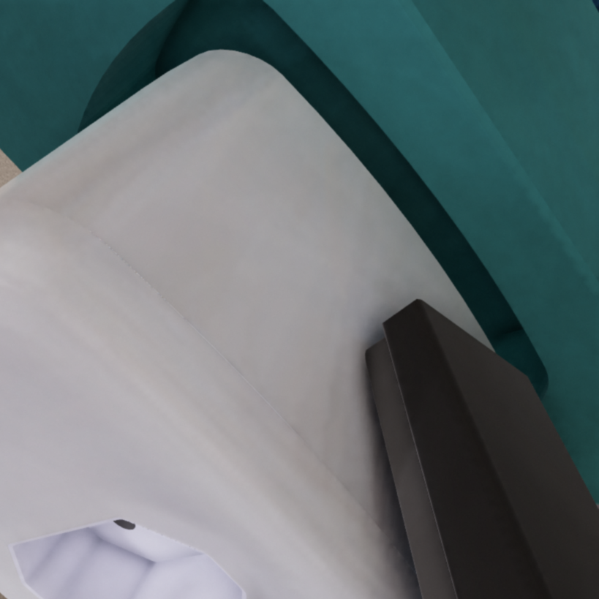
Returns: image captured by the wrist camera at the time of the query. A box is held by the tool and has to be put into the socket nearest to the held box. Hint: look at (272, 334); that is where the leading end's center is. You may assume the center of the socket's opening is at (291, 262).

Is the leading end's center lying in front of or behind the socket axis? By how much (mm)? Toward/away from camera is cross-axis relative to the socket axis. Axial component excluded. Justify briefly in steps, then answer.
Leading end at (272, 334), socket at (291, 262)
Gap along the axis ≈ 12.5 mm
Pushed straight in, it lands at (312, 281)
Its miss has a component of 2.0 px away from the viewer
Scale that way ≈ 3.67 px/mm
Offset = 2.0 / 3.67 = 0.5 mm
=> behind, 0.5 mm
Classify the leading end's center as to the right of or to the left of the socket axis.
right
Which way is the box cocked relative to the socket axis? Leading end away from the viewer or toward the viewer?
away
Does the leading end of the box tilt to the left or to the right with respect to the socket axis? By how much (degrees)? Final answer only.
left, 3°
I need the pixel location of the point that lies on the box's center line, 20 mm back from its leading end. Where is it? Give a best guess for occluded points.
(218, 421)
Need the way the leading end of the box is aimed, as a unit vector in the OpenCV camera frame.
[0.42, -0.64, 0.65]
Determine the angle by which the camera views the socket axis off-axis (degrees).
54°
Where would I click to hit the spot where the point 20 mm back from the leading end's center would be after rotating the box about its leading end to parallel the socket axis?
(201, 430)
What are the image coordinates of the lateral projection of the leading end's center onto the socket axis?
(250, 314)
